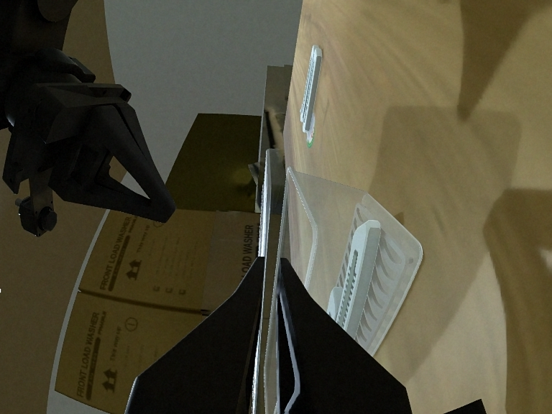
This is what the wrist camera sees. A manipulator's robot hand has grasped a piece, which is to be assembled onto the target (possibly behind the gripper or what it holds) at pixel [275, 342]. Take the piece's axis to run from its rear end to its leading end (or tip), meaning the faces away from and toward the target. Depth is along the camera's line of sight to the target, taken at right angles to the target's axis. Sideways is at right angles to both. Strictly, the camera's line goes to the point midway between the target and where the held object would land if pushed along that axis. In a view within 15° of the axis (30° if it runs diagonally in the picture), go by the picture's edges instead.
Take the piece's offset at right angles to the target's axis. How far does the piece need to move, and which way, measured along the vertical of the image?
9.0 mm toward the bottom

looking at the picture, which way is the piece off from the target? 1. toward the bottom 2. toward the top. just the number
2

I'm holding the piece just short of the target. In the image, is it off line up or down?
up
